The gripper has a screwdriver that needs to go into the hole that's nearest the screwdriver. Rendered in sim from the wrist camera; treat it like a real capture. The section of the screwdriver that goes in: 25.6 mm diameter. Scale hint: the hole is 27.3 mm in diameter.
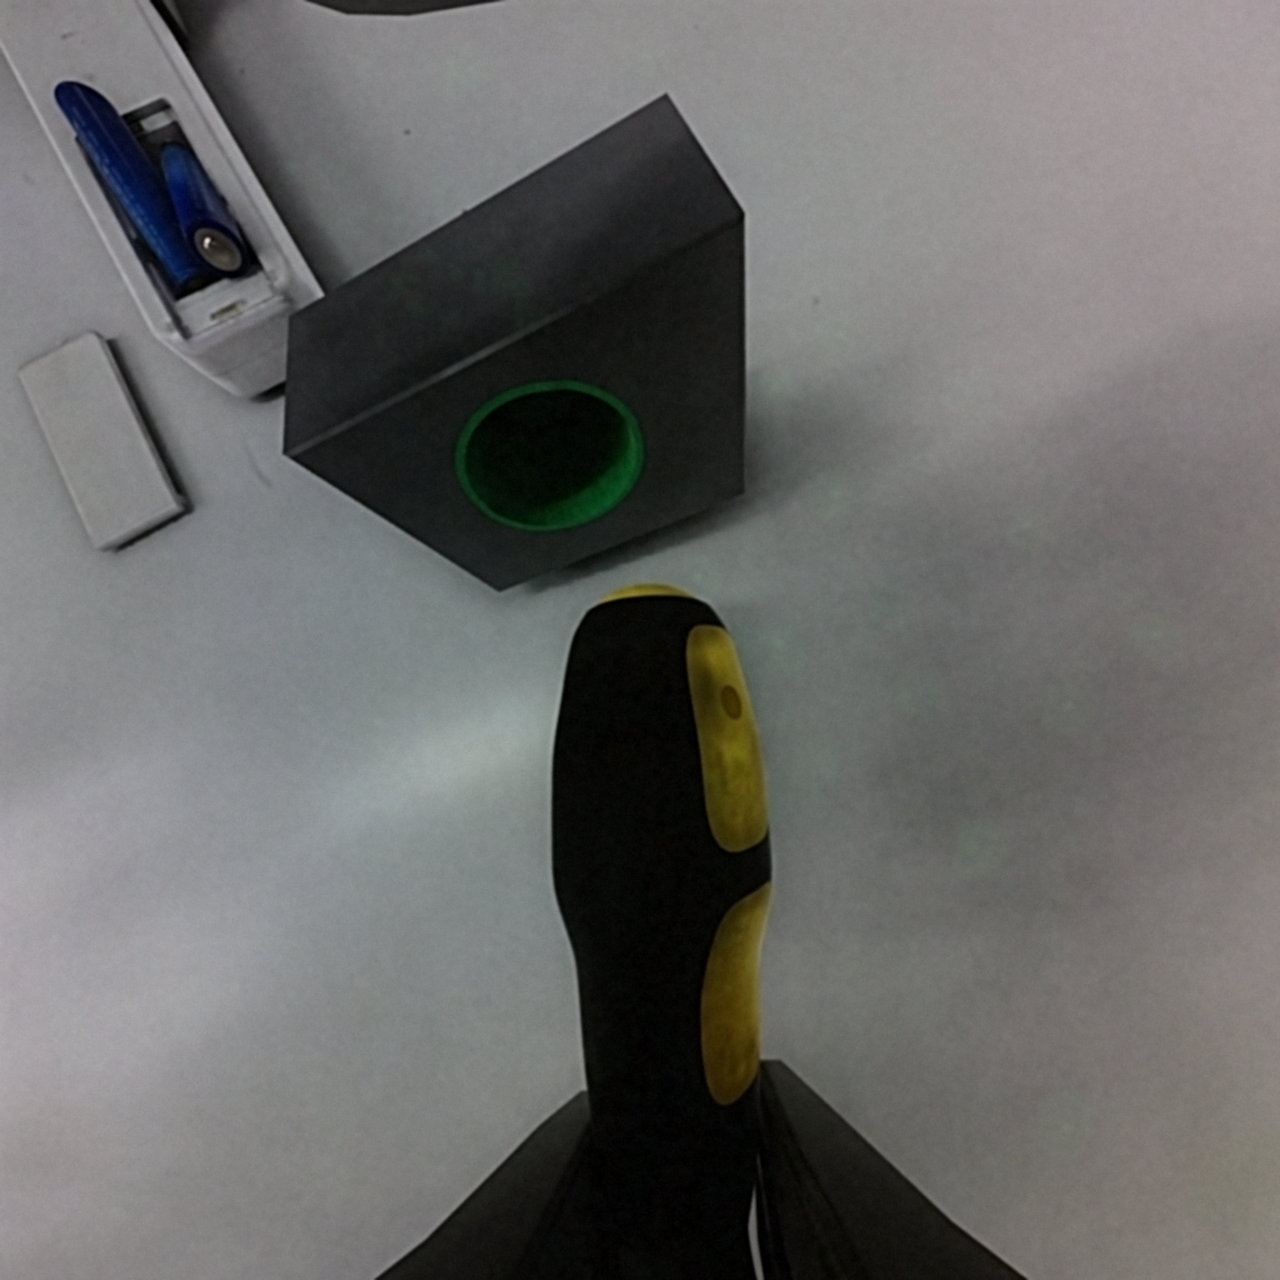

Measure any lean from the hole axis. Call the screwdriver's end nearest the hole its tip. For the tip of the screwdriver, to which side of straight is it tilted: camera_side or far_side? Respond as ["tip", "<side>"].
["tip", "camera_side"]
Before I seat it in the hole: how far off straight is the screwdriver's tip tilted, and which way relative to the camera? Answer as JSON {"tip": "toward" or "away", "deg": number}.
{"tip": "toward", "deg": 11.0}
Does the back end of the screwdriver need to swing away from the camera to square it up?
No
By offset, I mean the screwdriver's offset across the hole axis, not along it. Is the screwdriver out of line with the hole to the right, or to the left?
right
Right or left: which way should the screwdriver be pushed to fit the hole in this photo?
It should be pushed to the left.
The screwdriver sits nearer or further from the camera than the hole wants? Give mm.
Nearer, 3.2 mm.
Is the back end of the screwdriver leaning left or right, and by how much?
Left, 13.1°
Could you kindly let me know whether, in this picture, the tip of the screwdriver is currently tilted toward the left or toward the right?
The tip is tilted toward the right.
